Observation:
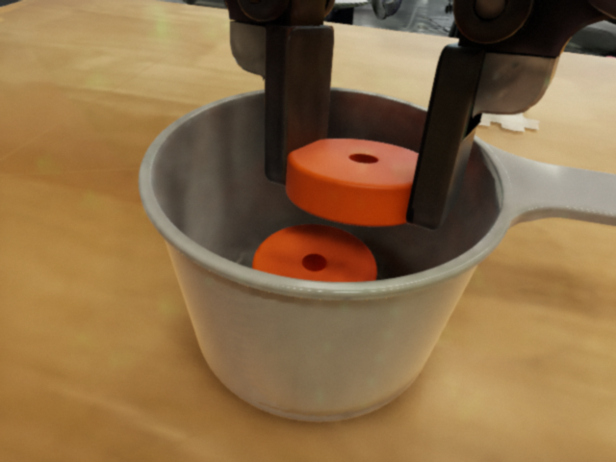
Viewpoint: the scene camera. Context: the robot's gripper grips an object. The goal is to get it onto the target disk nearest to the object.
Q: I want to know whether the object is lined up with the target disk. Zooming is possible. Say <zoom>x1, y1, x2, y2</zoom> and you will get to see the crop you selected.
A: <zoom>190, 70, 550, 430</zoom>
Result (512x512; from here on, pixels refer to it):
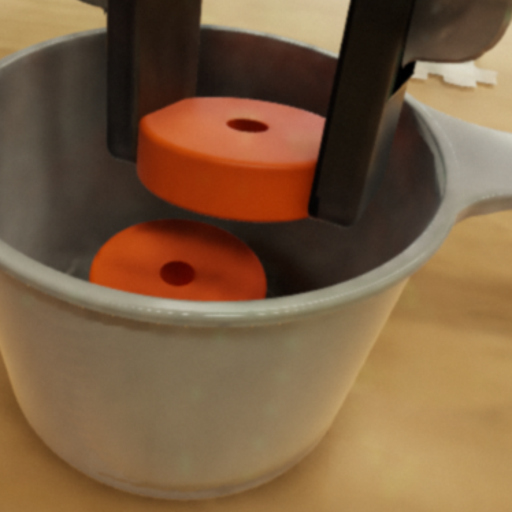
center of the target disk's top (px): (178, 273)
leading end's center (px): (238, 178)
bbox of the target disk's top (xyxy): [88, 216, 266, 343]
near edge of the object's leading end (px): (237, 223)
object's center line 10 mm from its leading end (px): (245, 125)
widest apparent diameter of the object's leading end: 206 px
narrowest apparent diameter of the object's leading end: 78 px
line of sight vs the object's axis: 68°
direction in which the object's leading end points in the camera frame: [-0.07, 0.89, 0.46]
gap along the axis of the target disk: 25.0 mm
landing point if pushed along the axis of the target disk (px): (224, 276)
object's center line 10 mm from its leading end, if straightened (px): (244, 130)

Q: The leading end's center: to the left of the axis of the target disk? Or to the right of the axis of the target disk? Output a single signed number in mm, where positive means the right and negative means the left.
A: 9.5

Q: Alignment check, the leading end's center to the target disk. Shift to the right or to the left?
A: left

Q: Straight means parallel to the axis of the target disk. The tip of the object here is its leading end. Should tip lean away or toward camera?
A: away

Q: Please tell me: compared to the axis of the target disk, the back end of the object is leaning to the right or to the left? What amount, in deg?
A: 0°

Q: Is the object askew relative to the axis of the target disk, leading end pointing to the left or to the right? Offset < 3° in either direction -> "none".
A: none
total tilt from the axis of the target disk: 13°
